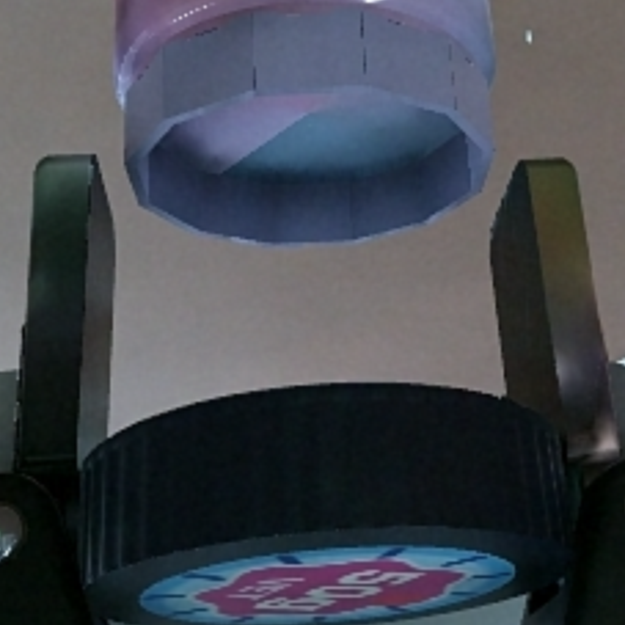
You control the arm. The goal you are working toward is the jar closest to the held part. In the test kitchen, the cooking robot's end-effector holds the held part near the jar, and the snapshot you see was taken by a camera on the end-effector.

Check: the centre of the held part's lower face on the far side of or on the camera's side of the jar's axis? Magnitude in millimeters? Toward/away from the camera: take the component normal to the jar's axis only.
2.9 mm to the camera's side
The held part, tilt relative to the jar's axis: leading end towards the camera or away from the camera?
Away
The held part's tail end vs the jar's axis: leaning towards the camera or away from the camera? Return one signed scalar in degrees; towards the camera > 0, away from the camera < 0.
5
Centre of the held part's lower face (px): (323, 464)
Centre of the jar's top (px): (310, 178)
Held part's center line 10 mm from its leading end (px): (329, 556)
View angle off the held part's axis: 73 deg
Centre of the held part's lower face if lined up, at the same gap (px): (326, 469)
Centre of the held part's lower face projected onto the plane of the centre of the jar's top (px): (308, 168)
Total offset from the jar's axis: 2.9 mm
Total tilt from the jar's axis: 6 deg
